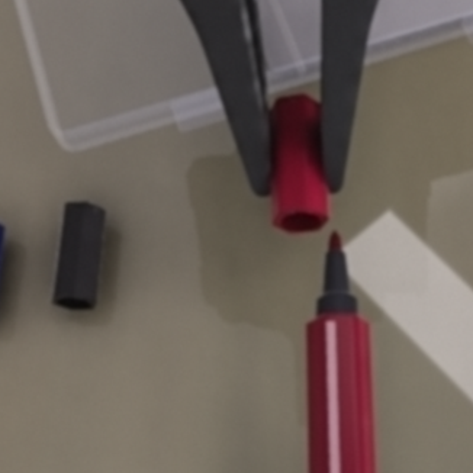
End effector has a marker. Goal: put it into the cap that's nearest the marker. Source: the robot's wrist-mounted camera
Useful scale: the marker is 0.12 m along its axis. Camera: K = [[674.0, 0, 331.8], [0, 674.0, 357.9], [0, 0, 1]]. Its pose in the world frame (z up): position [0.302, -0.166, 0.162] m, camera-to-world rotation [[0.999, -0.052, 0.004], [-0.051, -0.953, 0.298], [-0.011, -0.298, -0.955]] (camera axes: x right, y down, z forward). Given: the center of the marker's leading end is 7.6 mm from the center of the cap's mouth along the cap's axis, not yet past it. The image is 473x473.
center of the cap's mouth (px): (300, 222)
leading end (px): (334, 229)
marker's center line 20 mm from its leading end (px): (338, 336)
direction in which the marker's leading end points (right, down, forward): [-0.03, -0.96, 0.27]
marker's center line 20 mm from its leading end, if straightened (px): (340, 336)
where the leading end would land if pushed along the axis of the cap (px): (332, 192)
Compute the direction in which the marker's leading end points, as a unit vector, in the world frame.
[0.02, 1.00, 0.03]
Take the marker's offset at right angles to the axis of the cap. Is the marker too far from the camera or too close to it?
Too close to the camera, by 11.2 mm.
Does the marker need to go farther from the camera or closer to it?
Farther from the camera, by 11.2 mm.
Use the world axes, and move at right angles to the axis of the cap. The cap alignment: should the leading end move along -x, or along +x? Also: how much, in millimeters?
6.4 mm -x
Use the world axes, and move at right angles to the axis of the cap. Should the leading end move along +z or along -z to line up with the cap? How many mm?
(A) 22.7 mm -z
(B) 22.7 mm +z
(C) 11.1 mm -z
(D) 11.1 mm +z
C
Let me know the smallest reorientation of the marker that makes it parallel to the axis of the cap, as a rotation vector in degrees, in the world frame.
[0, 0, 1]
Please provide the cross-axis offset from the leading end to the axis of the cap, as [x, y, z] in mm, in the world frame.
[-6.4, 0.3, -11.1]
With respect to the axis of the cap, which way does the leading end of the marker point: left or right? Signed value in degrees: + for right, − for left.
1
